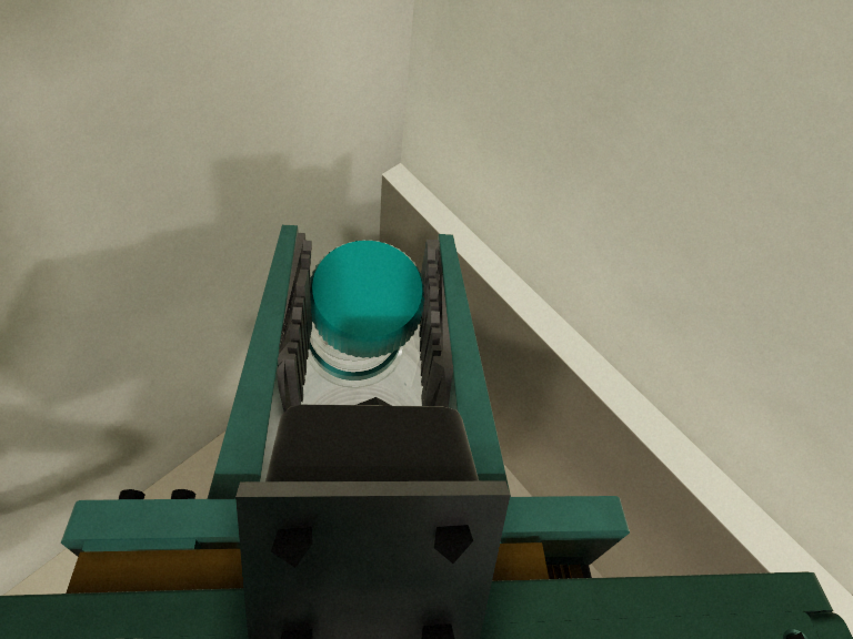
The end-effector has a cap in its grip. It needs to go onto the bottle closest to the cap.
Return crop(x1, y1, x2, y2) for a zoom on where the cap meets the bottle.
crop(210, 160, 440, 390)
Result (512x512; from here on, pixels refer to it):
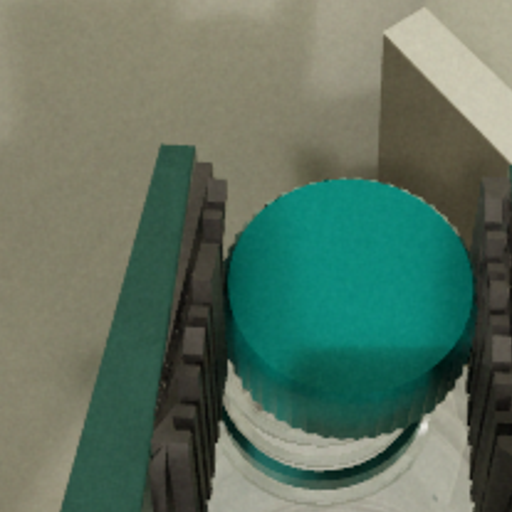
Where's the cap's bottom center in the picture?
[349, 325]
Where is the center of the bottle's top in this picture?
[321, 346]
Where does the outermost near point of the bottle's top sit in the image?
[323, 445]
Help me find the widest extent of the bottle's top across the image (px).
210 px
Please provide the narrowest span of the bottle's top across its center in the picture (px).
187 px
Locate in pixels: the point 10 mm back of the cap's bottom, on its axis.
[351, 289]
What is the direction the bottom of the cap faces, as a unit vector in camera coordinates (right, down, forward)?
[-0.13, 0.41, 0.90]
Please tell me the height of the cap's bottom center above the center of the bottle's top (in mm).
6.4 mm
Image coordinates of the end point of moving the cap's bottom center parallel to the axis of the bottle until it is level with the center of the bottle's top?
[349, 346]
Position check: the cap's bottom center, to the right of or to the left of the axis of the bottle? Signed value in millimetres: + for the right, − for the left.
3.6
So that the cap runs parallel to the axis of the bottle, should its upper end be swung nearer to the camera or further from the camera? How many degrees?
further, 0.7°
